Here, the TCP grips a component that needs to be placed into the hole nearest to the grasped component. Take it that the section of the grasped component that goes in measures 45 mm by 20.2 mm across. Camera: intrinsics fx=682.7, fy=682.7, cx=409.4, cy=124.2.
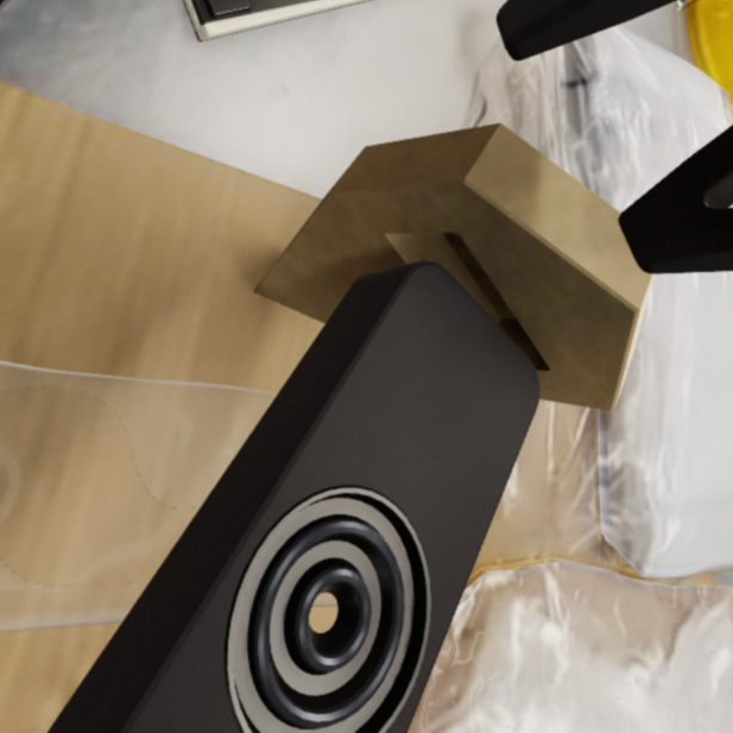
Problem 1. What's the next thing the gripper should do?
Roll the component 11.8° clockwise, as seen from its back end. Shift the component 2 mm away from the camera. Then slide it straight in.
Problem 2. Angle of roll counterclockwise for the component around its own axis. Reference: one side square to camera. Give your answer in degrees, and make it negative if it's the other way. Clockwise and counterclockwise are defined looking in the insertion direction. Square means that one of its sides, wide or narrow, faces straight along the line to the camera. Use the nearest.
-32.1
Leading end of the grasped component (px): [460, 315]
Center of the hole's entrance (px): [469, 303]
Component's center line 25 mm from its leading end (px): [410, 412]
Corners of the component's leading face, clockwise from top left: [381, 266], [436, 252], [542, 365], [481, 369]
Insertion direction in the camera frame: [0.48, -0.62, 0.63]
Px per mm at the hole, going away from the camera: 2.1
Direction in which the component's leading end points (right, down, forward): [0.46, -0.62, 0.64]
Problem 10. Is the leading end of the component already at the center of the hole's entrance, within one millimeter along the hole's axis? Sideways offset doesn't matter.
No
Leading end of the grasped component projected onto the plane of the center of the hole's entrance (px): [470, 298]
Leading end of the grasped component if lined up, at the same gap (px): [459, 320]
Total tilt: 1.3°
